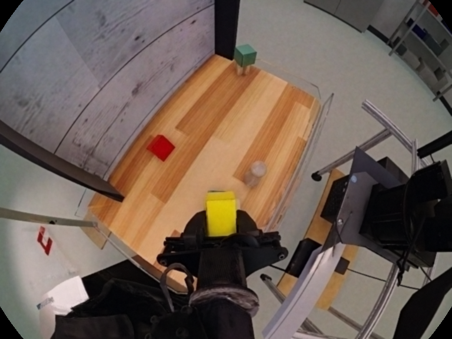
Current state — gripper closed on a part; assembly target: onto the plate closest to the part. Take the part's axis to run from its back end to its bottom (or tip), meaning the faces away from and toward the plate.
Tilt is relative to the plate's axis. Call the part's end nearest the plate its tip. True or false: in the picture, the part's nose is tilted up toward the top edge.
True
